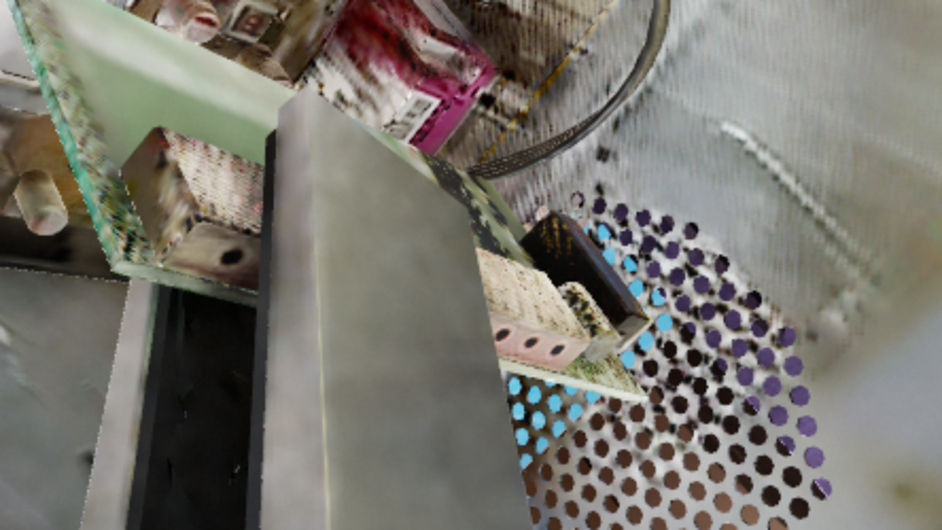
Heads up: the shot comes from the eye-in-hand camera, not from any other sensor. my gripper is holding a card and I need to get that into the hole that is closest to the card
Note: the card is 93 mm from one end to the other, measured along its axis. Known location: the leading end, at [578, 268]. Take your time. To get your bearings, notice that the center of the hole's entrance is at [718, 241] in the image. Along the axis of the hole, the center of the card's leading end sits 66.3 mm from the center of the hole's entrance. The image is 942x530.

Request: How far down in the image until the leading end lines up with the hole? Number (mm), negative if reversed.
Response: -10.8

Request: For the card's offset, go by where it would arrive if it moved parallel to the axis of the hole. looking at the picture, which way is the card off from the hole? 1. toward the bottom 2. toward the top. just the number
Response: 1

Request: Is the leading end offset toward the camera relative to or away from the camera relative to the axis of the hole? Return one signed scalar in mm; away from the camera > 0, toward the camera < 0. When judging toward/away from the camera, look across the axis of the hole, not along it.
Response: -10.6

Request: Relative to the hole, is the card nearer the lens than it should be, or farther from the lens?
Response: Nearer

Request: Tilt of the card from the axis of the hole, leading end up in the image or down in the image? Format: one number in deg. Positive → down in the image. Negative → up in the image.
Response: 5.9

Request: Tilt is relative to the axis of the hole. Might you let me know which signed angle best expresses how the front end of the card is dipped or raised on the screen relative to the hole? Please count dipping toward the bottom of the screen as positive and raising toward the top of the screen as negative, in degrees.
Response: +5.9°
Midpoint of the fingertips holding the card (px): [306, 221]
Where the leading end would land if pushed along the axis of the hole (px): [753, 304]
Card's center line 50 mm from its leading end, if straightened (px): [361, 224]
